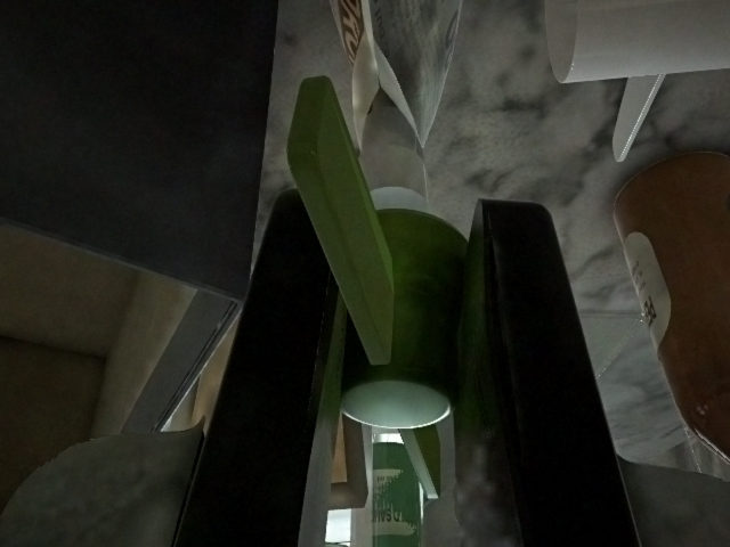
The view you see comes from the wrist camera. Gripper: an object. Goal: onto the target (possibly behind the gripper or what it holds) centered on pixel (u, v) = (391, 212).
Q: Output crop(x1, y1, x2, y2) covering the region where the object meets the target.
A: crop(190, 60, 540, 410)
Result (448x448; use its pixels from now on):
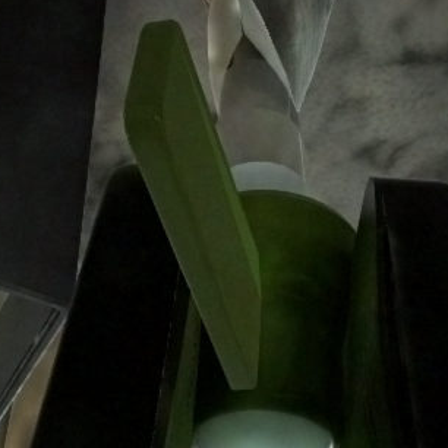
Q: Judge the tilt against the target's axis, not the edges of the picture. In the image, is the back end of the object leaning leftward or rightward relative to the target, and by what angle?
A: Leftward, 4.0°
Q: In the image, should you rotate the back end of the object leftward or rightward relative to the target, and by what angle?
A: Rightward, 4.0°
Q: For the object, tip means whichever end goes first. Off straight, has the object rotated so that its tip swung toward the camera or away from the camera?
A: Away from the camera
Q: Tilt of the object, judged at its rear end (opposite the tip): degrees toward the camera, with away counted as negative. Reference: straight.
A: 2.4°
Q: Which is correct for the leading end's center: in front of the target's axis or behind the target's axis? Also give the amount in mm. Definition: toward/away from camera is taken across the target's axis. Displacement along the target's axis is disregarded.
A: 2 mm in front
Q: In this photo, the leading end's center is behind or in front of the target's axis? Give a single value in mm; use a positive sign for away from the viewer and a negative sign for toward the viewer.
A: -2
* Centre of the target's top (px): (257, 195)
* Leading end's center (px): (266, 241)
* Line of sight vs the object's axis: 50.1°
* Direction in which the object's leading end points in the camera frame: [0.06, -0.79, 0.61]
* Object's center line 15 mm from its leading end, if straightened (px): (273, 384)
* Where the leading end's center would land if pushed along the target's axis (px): (263, 181)
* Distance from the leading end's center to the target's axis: 2 mm
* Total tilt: 4.7°
